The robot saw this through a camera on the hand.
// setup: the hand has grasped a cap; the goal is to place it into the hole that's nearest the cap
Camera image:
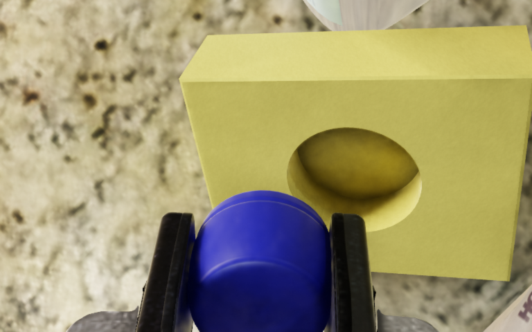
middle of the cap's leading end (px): (264,241)
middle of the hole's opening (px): (352,183)
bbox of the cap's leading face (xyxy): [200, 186, 329, 290]
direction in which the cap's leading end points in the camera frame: [0.05, -0.51, 0.86]
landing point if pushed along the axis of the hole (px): (287,170)
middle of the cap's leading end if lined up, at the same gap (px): (338,257)

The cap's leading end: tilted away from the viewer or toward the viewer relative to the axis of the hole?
away

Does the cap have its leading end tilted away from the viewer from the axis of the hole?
yes
